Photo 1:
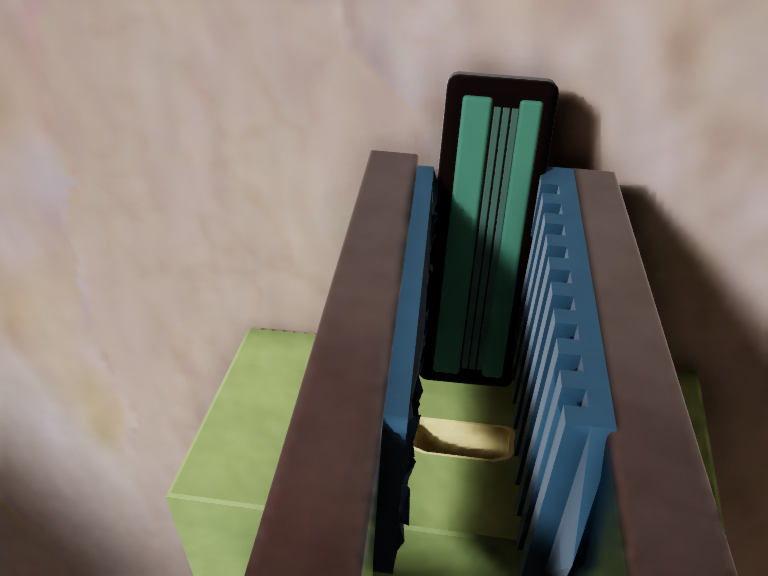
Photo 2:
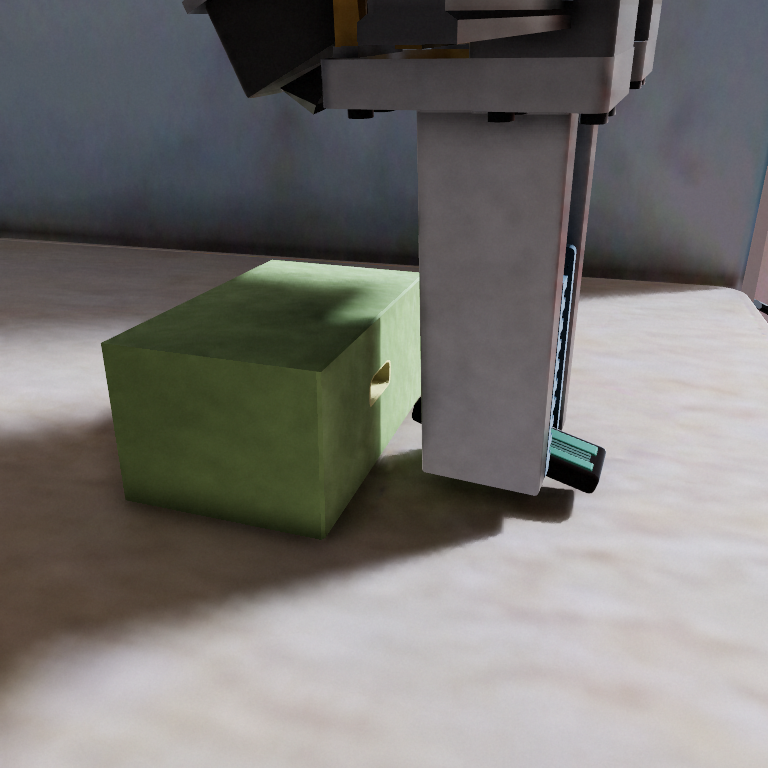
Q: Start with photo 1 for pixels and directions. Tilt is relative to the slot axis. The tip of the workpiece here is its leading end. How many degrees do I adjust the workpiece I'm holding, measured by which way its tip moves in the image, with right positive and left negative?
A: 5°

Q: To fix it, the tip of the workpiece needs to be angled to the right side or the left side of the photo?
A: It needs to be angled to the right side.

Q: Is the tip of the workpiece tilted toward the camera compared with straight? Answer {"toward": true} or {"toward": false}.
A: {"toward": true}

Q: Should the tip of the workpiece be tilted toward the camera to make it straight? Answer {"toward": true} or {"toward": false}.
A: {"toward": false}

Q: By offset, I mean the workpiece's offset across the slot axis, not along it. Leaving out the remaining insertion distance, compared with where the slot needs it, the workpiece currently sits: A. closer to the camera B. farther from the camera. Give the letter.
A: B

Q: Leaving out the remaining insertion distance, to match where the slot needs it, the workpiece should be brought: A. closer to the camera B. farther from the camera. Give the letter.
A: A

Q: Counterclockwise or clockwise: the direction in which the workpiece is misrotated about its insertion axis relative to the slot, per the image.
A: counterclockwise

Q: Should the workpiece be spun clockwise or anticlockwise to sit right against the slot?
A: clockwise

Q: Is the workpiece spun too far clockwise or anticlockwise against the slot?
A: anticlockwise
